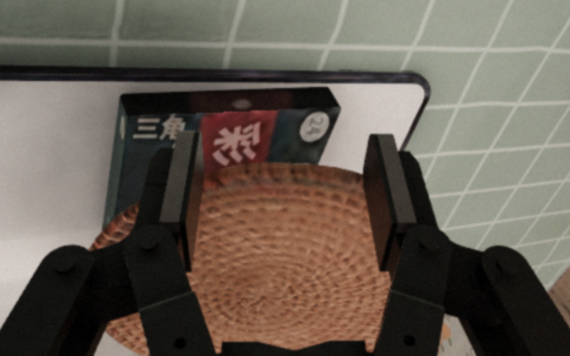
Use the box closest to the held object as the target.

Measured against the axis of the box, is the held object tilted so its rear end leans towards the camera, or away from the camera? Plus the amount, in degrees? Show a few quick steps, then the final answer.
Leading end at (272, 288)
10 mm back along its center line: (272, 310)
If it were straight, that would be at (280, 309)
The difference has a component of 0.6 px towards the camera
At about 1.22 px/mm, that's 0.6 / 1.22 = 0.5 mm
Its rear end leans asin(0.5 / 10) = 3° that way, so its leading end points away from the camera
Answer: Towards, 3°
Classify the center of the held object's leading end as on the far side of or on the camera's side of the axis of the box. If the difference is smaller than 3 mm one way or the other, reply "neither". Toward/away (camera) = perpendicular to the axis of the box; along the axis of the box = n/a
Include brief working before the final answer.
Leading end at (272, 288), box at (211, 220)
Gap along the axis ≈ 51.7 mm
Pushed straight on, it lands at (238, 198)
Its miss has a component of 11.8 px towards the camera
Scale that way ≈ 1.3 px/mm
Offset = 11.8 / 1.3 = 9.1 mm
Answer: Camera's side
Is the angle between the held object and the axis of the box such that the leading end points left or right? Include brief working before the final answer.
Leading end at (272, 288)
10 mm back along its center line: (272, 310)
If it were straight, that would be at (280, 309)
The difference has a component of 7.3 px left
At about 2.5 px/mm, that's 7.3 / 2.5 = 2.9 mm
Its rear end leans asin(2.9 / 10) = 17° that way, so its leading end points right
Answer: Right
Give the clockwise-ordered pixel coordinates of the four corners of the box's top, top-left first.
(130, 104), (343, 109), (263, 295), (96, 319)
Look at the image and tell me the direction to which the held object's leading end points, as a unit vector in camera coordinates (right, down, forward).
[-0.06, -0.66, 0.75]
